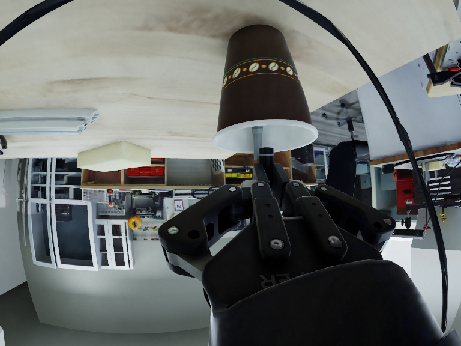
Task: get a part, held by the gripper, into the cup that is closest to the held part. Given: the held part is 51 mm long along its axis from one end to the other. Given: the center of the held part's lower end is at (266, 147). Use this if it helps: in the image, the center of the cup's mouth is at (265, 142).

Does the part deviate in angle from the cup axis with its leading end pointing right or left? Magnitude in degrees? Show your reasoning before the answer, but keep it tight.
Leading end at (266, 147)
20 mm back along its center line: (266, 170)
If it were straight, that would be at (267, 171)
The difference has a component of 1.4 px left
At about 1.17 px/mm, that's 1.4 / 1.17 = 1.2 mm
Its tail end leans asin(1.2 / 20) = 3° that way, so its leading end points right
Answer: Right, 3 deg
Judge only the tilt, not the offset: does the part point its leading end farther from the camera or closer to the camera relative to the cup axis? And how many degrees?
Closer, 18 deg
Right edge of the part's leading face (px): (273, 147)
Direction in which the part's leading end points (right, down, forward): [-0.03, -0.98, -0.20]
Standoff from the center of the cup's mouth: 3.8 mm
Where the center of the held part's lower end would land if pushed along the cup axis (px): (265, 143)
